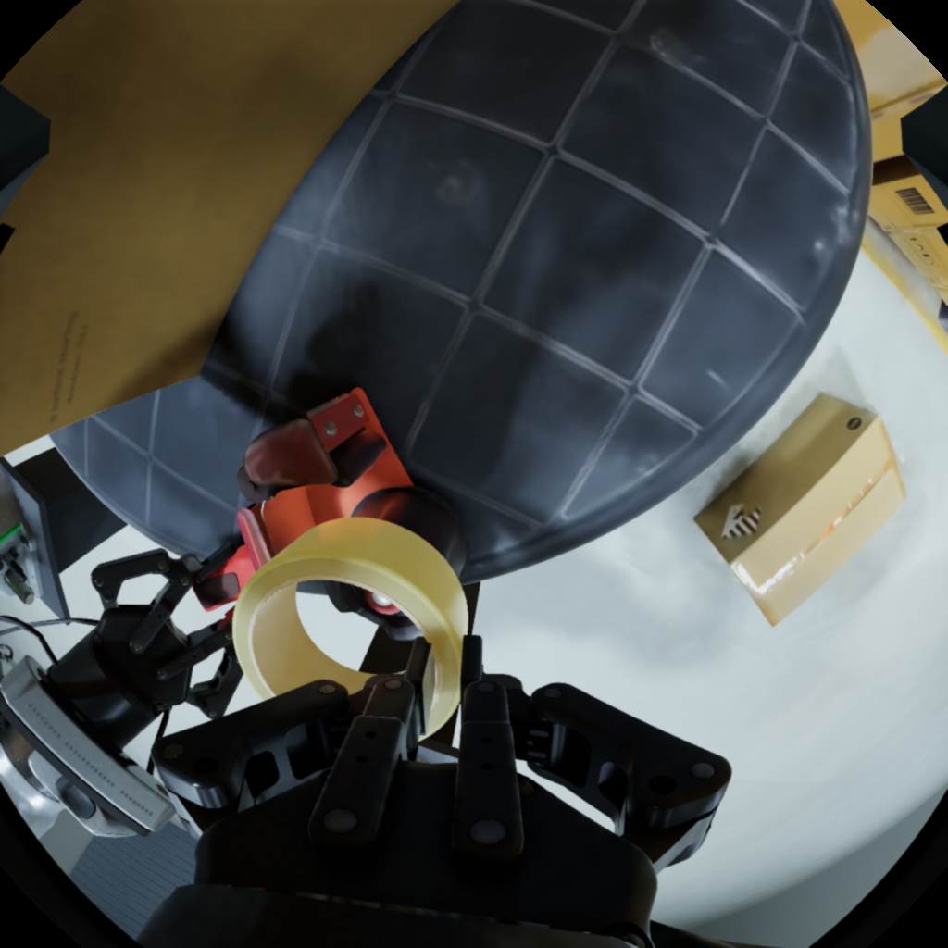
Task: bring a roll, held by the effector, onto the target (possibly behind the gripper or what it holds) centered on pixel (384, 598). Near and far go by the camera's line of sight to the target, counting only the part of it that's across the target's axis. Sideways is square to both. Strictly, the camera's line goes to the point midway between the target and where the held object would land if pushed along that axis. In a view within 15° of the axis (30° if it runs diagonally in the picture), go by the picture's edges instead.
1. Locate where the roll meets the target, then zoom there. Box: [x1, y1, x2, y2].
[220, 460, 510, 750]
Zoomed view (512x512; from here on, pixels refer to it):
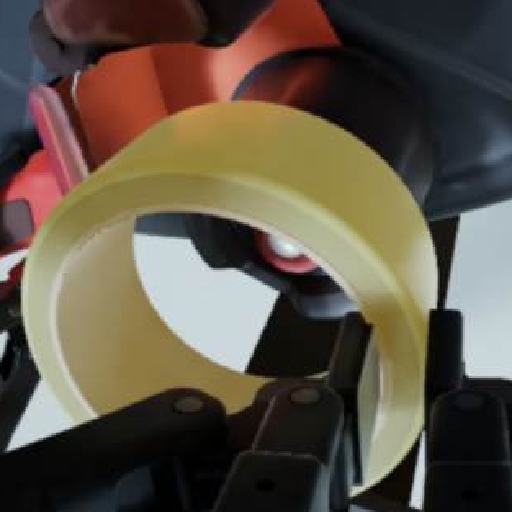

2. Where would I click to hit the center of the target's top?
(289, 245)

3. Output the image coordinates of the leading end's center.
(260, 268)

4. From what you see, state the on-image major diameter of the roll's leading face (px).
348

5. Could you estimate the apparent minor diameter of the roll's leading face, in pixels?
291

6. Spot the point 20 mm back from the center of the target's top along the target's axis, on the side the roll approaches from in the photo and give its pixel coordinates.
(269, 287)

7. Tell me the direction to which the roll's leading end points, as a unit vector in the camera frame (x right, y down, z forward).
[0.01, -0.16, 0.99]

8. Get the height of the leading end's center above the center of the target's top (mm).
17

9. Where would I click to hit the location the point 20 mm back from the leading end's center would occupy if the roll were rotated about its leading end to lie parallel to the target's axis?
(236, 315)

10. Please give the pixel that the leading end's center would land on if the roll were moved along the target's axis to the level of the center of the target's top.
(278, 232)

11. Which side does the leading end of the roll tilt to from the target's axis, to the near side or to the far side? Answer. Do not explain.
far side

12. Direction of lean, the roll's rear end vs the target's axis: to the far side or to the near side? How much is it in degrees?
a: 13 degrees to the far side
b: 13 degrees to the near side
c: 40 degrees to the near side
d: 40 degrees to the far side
b

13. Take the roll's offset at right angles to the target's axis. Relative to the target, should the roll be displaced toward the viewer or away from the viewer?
Away from the viewer

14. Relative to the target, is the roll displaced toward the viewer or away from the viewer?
Toward the viewer
